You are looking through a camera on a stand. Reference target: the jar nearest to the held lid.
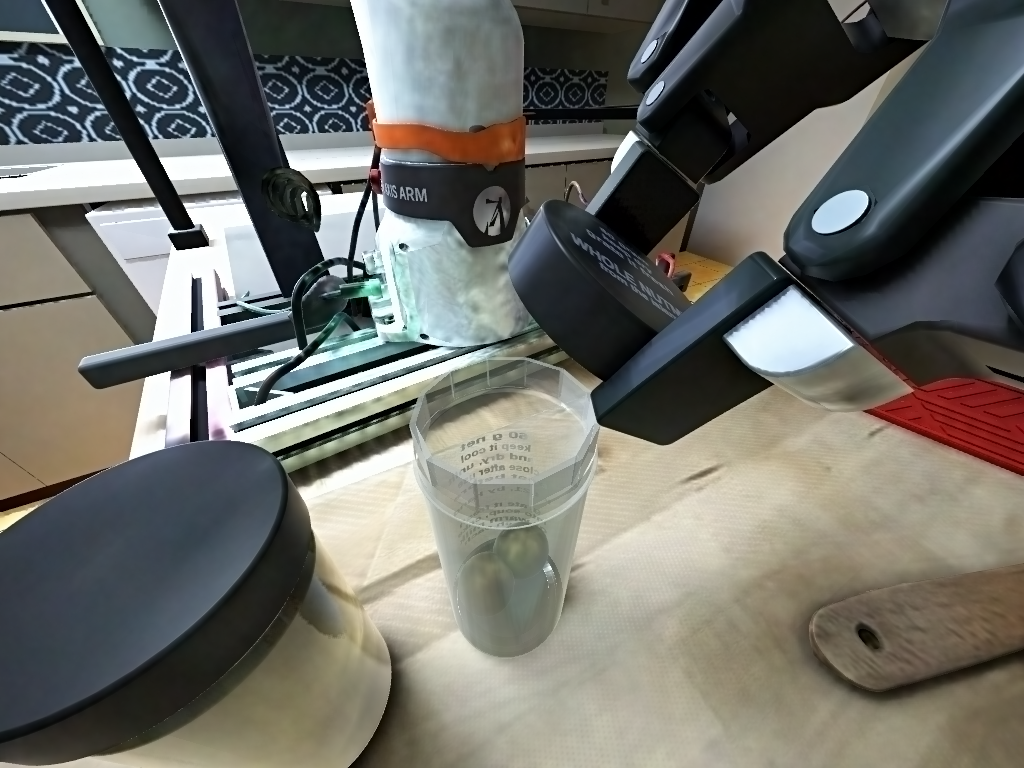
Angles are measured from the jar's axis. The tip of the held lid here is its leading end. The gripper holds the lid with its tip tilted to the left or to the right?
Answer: The tip is tilted to the left.
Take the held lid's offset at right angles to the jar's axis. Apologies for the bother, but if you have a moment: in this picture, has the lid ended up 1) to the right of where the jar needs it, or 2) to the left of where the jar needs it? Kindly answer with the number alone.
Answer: 1
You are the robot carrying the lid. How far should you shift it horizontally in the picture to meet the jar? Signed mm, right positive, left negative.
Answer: -19.7 mm
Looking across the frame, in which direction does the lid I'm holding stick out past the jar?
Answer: To the right.
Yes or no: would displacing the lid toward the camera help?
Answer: Yes
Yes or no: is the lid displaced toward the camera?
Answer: No
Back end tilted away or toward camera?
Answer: toward
